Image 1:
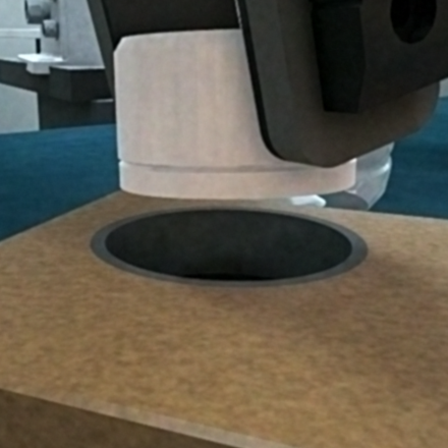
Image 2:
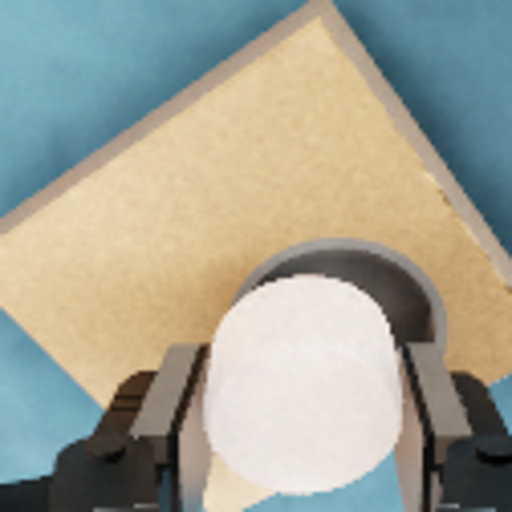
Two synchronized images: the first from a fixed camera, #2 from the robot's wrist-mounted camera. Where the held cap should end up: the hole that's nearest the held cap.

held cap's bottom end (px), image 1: (235, 185)
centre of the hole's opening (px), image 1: (226, 239)
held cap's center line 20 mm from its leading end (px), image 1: (235, 37)
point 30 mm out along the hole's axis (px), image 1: (231, 35)
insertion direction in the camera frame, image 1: [0.00, 0.95, 0.32]
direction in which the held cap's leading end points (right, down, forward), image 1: [0.03, 0.97, 0.26]
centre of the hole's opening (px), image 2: (337, 333)
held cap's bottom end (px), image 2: (303, 350)
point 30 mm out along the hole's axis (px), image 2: (331, 436)
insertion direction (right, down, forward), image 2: [0.04, -0.48, 0.88]
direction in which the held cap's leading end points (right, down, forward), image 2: [-0.02, -0.48, 0.87]
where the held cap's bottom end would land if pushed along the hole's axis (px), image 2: (306, 320)
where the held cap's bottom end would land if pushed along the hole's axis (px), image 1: (234, 252)
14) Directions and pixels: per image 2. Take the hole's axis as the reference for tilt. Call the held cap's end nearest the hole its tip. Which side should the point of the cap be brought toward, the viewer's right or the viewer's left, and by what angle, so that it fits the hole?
The viewer's right, 3.6°
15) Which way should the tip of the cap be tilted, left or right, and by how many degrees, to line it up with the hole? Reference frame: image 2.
Right, 3.6 degrees
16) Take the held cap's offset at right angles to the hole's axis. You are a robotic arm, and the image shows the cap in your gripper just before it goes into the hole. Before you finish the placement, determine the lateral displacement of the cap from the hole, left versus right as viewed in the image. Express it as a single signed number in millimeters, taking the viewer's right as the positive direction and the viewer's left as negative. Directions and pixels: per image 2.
-6.0 mm
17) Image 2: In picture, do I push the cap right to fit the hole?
Yes
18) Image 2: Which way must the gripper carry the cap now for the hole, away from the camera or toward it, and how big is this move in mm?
Away from the camera, 2.3 mm.
